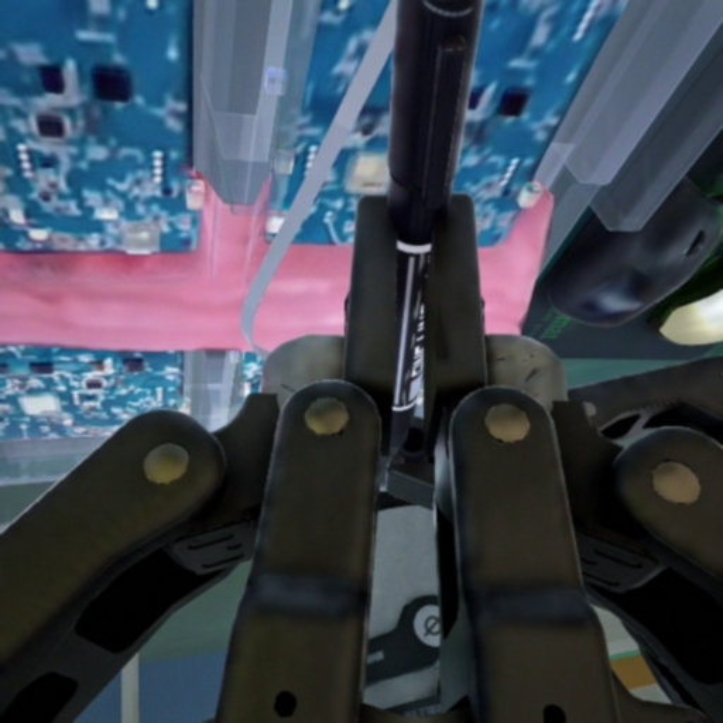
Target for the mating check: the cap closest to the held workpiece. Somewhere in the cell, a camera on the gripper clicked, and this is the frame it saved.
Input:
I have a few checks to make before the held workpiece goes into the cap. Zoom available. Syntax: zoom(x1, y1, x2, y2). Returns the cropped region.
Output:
zoom(320, 380, 470, 530)
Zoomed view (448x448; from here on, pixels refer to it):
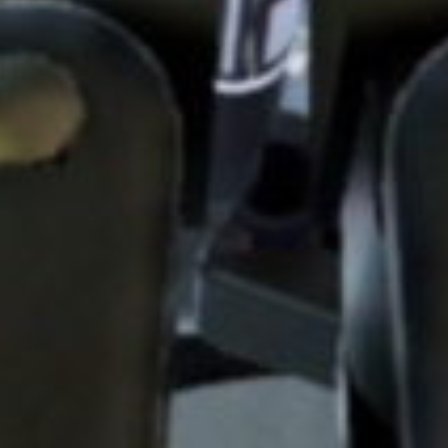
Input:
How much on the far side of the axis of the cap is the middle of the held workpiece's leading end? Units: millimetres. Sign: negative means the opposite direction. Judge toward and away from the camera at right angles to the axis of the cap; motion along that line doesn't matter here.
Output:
-6.2
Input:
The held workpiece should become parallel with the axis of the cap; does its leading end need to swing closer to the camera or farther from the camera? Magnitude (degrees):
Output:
farther, 0.2 degrees
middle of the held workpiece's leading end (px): (210,230)
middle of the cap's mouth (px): (275,179)
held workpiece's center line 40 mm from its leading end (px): (231,34)
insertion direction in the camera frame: [0.01, 0.51, 0.86]
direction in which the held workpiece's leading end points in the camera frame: [0.00, 0.51, 0.86]
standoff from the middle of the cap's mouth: 0.2 mm
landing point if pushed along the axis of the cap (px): (210,230)
